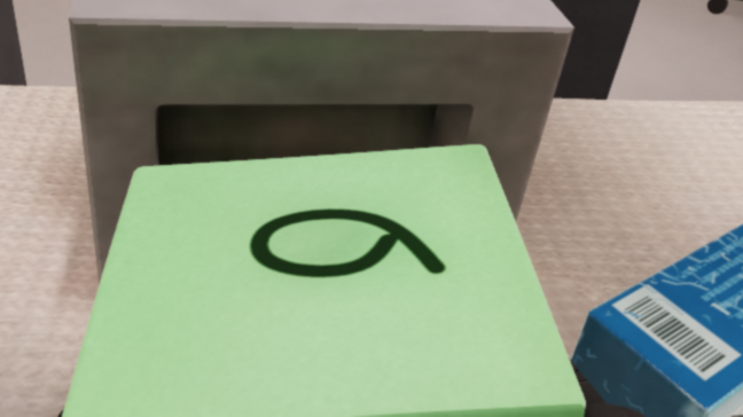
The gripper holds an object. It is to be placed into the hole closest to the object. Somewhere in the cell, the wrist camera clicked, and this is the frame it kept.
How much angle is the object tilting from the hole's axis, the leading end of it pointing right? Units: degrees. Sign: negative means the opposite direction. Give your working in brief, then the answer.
Leading end at (319, 283)
30 mm back along its center line: (323, 385)
If it were straight, that would be at (341, 392)
The difference has a component of 15.6 px left
At about 5.18 px/mm, that's 15.6 / 5.18 = 3.0 mm
Its tail end leans asin(3.0 / 30) = 6° that way, so its leading end points right
Answer: 6

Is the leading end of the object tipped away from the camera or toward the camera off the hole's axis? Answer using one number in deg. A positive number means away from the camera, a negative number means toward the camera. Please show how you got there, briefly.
If it were straight, the object would be seen about 46° from end-on
It's seen about 40° from end-on
Its tail end leans 46 - 40 = 6° toward the camera, so its leading end points away from the camera
Answer: 6

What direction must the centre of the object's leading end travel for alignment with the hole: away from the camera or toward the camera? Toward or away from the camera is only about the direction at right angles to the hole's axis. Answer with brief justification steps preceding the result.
Leading end at (319, 283), hole at (308, 226)
Gap along the axis ≈ 28.4 mm
Pushed straight in, it lands at (303, 204)
Its miss has a component of 22.4 px toward the camera
Scale that way ≈ 2.96 px/mm
Offset = 22.4 / 2.96 = 7.6 mm
Answer: away

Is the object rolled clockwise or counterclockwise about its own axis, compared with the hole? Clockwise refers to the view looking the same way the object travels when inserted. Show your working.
Across its leading end, its midline runs from (160, 294) to (476, 273)
Matched to the hole, that would run from (158, 278) to (473, 289)
So it's rolled about 7° counterclockwise
Answer: counterclockwise
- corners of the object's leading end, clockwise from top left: (132, 161), (484, 140), (468, 380), (182, 401)
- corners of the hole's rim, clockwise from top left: (151, 104), (475, 104), (425, 316), (162, 332)
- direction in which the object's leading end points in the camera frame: [-0.06, -0.53, 0.85]
